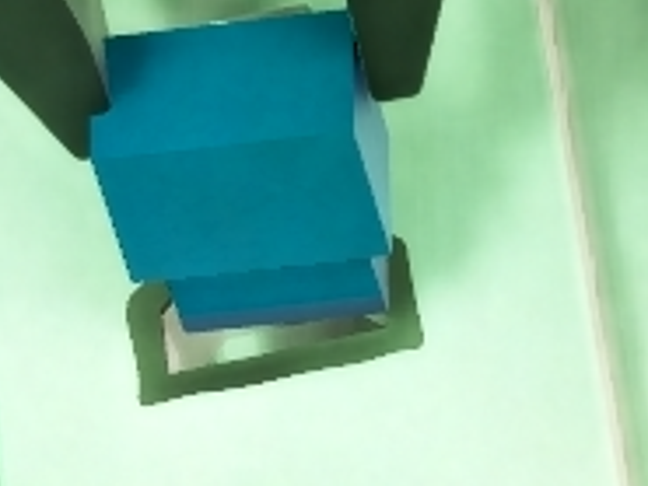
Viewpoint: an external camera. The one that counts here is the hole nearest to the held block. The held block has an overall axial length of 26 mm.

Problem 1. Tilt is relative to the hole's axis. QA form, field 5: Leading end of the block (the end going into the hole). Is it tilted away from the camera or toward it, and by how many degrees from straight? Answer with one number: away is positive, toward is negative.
-3°
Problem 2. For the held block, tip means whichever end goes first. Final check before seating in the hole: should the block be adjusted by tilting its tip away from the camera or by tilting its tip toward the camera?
It should be adjusted by tilting its tip 3° away from the camera.
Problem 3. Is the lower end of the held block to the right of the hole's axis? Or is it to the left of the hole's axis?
right
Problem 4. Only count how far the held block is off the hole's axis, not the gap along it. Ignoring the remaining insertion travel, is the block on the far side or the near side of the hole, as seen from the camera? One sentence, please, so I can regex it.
It is on the near side.
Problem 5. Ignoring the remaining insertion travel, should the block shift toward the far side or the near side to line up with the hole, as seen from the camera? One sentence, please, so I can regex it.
It should shift toward the far side.
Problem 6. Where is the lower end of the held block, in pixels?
[285, 284]
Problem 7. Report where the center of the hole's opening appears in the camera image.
[270, 300]
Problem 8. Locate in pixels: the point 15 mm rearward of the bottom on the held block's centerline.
[250, 173]
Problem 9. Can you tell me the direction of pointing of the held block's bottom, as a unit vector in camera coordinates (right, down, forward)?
[0.19, 0.56, 0.81]
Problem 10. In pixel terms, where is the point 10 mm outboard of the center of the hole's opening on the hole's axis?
[245, 234]
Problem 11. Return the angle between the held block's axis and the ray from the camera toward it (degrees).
38
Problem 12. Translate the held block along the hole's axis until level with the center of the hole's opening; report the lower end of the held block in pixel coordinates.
[291, 300]
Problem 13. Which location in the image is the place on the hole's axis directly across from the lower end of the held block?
[264, 285]
